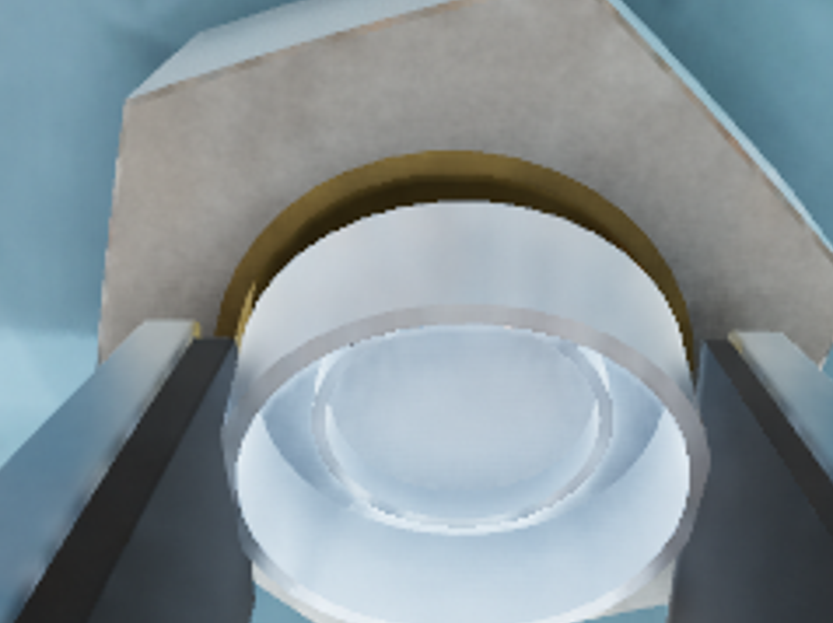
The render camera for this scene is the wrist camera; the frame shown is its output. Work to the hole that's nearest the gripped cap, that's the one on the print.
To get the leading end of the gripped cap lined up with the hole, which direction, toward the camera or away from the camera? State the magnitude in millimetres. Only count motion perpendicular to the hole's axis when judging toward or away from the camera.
away, 3.1 mm

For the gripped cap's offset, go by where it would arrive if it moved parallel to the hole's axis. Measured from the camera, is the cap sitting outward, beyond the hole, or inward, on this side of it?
Inward

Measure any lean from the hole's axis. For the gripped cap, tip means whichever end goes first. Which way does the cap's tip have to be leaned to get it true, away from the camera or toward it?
Away

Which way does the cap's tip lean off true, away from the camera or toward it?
Toward

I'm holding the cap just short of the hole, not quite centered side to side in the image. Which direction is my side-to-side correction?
Leftward.
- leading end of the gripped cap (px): (461, 384)
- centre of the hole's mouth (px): (453, 382)
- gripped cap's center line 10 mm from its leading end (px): (462, 479)
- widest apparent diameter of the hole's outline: 438 px
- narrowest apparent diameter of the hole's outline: 376 px
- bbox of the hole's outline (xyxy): [234, 173, 672, 551]
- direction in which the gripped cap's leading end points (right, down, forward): [0.00, -0.67, 0.74]
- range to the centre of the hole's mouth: 8.6 cm
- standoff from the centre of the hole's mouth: 5.2 mm
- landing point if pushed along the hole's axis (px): (462, 350)
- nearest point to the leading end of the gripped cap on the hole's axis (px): (451, 417)
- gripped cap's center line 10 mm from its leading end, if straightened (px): (460, 459)
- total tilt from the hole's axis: 10.6 deg
